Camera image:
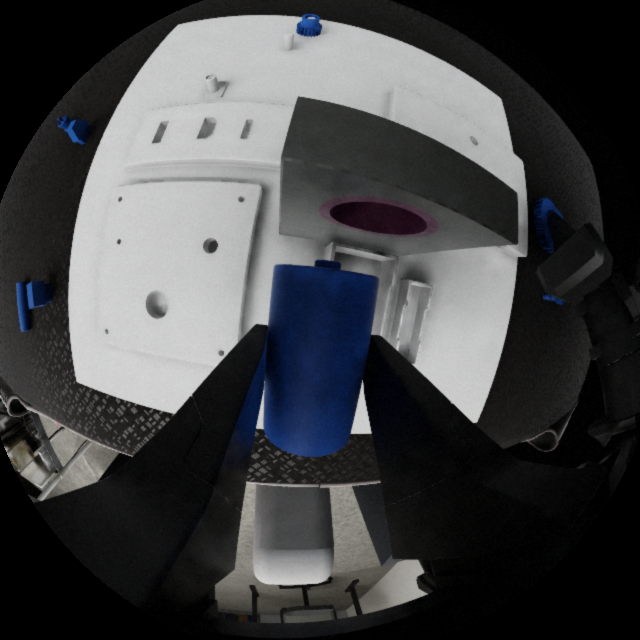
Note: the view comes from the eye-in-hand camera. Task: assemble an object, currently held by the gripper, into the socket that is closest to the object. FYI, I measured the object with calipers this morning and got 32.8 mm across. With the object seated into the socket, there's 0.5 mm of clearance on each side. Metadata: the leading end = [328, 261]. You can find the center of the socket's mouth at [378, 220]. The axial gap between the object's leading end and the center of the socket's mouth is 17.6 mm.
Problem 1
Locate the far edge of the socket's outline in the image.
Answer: [373, 231]
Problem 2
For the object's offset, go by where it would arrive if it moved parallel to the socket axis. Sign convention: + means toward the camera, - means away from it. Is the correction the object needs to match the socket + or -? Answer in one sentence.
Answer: The correction is -.
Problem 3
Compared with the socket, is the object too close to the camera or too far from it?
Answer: Too close
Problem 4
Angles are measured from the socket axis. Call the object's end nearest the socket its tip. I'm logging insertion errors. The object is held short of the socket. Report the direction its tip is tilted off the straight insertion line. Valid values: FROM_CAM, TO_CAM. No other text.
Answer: TO_CAM
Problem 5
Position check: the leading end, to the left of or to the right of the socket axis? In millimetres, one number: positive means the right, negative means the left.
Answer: -14.2
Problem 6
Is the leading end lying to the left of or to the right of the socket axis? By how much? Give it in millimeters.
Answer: Left, 14.2 mm
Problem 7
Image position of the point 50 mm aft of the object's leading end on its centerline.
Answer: [309, 405]
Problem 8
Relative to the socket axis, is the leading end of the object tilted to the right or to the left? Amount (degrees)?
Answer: Left, 1°
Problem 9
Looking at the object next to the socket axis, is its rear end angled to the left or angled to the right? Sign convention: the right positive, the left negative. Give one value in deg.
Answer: 1
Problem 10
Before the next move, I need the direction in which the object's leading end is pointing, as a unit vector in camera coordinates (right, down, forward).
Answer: [0.12, -0.98, -0.18]
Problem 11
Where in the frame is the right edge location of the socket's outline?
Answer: [425, 230]
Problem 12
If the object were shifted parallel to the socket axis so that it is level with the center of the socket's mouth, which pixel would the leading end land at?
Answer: [336, 208]
